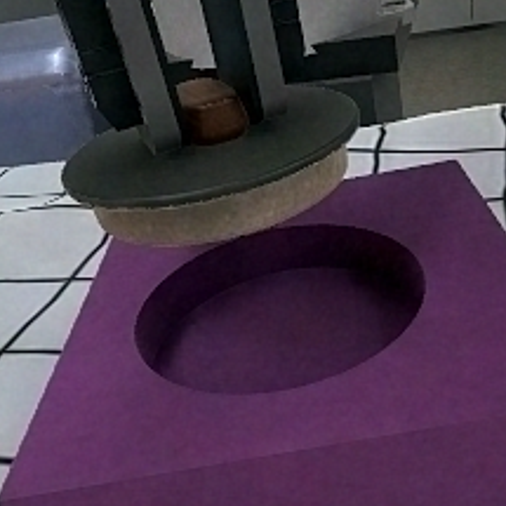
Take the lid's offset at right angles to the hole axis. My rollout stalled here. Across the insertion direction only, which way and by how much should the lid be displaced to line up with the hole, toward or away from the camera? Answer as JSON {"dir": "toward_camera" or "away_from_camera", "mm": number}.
{"dir": "toward_camera", "mm": 10.8}
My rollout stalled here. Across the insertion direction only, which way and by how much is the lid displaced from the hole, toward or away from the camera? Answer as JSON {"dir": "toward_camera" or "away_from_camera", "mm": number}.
{"dir": "away_from_camera", "mm": 10.8}
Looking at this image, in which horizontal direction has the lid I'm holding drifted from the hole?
To the left.
